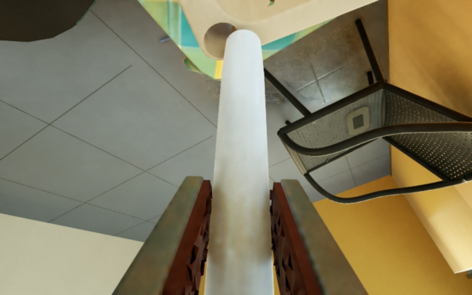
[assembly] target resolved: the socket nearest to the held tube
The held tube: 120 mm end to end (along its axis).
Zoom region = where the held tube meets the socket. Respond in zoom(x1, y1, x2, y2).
zoom(160, 0, 360, 200)
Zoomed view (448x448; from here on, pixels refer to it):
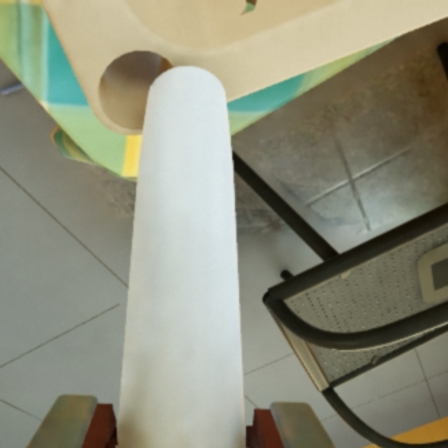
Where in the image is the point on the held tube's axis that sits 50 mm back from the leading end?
[182, 325]
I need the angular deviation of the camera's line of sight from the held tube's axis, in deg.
39°
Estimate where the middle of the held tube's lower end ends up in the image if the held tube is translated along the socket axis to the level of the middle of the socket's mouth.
[182, 88]
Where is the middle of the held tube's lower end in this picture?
[186, 99]
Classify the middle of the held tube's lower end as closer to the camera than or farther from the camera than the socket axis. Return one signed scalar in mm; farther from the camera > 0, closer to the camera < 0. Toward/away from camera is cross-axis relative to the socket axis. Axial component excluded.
2.5
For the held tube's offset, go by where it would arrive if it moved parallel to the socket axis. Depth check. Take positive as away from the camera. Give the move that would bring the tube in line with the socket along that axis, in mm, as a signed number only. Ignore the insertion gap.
-2.5
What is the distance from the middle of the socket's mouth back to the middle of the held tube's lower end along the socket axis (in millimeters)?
4.1 mm
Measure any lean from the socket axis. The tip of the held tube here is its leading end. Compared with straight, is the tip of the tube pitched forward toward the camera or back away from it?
The tip is pitched forward toward the camera.
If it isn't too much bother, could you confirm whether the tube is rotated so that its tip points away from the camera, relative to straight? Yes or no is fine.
No
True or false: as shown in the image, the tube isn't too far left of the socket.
True
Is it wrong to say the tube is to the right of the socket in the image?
No
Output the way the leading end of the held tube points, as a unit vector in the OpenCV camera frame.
[0.03, -0.88, 0.47]
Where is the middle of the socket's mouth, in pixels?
[139, 92]
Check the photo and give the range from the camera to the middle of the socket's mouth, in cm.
11.8 cm
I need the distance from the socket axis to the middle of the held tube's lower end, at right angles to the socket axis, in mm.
8.7 mm
